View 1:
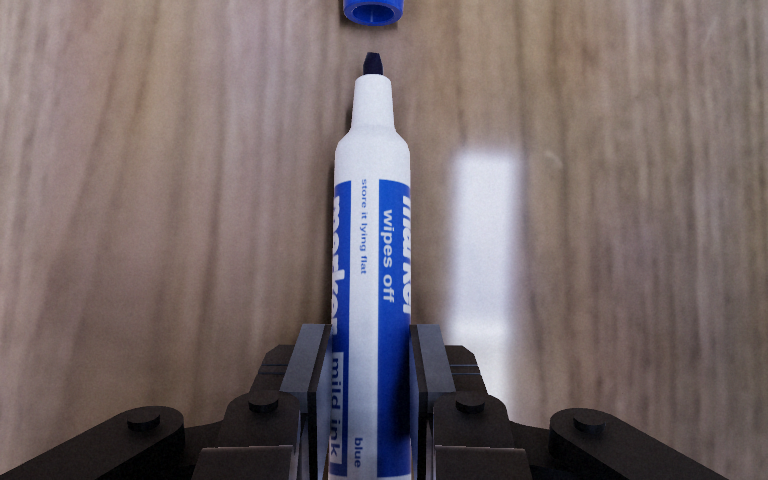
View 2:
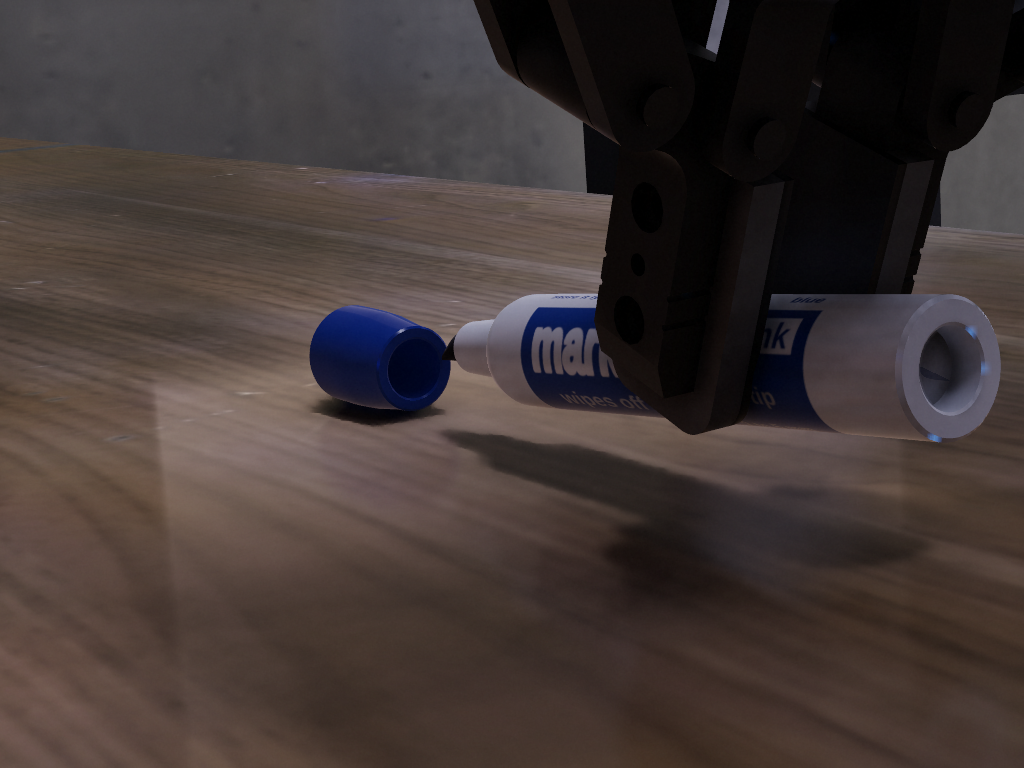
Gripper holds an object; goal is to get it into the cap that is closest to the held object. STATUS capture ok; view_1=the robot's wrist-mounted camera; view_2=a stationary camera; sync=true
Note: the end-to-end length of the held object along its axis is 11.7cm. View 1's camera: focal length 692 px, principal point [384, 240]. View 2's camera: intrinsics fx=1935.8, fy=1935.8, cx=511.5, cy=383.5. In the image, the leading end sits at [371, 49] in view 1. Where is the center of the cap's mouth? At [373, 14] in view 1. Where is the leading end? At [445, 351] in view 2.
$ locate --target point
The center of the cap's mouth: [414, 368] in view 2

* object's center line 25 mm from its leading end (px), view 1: [370, 145]
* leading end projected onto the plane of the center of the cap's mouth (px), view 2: [412, 343]
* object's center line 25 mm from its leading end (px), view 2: [526, 354]
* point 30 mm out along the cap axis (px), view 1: [369, 127]
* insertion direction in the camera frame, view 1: [0.03, -0.99, 0.11]

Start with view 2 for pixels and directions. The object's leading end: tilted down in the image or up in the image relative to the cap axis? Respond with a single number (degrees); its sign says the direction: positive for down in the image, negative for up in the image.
5.3

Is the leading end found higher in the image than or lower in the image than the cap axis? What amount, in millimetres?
higher, 4.3 mm

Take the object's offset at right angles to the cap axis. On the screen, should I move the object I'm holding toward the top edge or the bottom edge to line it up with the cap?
bottom
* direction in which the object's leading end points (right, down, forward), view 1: [0.00, -0.98, 0.20]

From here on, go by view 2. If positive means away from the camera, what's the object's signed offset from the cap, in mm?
-1.8 mm

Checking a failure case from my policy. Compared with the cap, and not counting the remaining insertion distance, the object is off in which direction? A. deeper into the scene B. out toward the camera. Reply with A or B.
B
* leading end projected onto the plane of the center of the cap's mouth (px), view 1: [372, 6]

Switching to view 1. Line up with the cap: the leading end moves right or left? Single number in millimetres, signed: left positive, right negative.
-0.2
